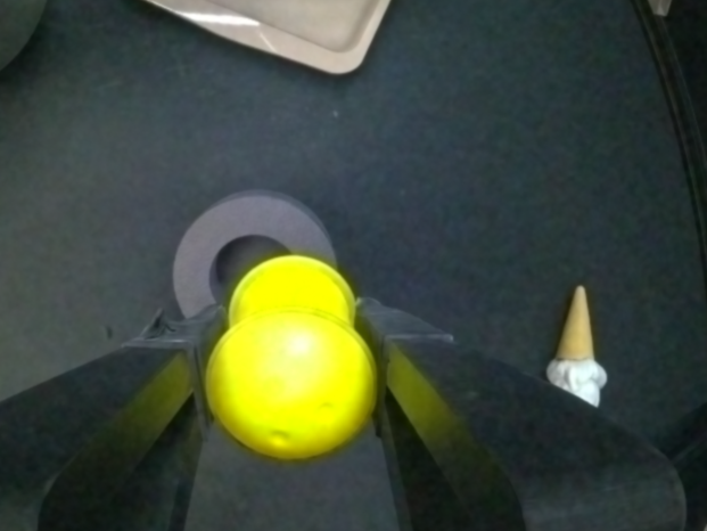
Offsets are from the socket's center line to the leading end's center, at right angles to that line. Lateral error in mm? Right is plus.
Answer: 16 mm
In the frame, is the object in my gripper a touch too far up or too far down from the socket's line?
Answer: up
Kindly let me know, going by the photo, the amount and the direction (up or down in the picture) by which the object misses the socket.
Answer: Up, 8 mm
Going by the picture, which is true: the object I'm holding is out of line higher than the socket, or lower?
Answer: higher
